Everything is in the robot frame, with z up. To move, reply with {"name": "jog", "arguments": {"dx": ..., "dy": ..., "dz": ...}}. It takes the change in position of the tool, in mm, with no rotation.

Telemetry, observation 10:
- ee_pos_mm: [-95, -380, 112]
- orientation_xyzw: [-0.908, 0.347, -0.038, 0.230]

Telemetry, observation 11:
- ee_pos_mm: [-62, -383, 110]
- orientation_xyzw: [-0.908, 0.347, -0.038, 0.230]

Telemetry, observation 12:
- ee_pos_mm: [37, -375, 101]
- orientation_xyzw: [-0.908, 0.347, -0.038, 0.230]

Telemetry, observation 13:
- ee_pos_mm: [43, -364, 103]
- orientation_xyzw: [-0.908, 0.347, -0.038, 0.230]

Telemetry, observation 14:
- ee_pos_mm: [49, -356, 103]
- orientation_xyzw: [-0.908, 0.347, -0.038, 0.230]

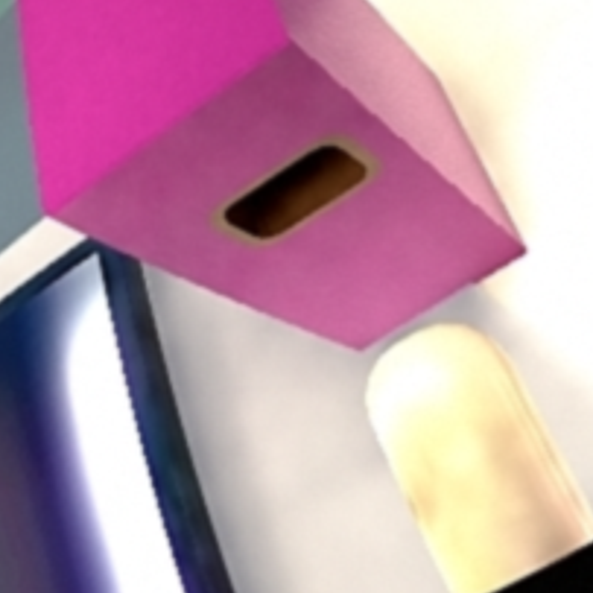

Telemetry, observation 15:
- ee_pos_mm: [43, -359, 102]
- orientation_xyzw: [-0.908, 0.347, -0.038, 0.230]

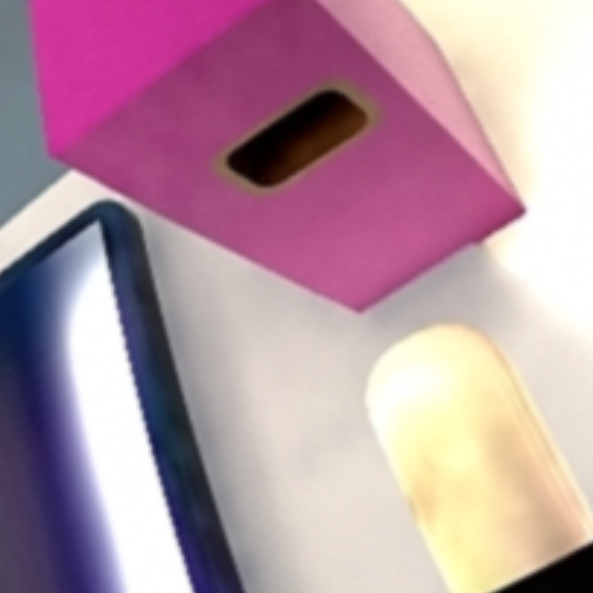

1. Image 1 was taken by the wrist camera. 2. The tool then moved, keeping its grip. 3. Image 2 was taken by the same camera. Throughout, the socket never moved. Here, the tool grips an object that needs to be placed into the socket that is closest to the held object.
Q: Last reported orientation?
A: [-0.908, 0.347, -0.038, 0.230]
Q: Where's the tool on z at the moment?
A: 102 mm
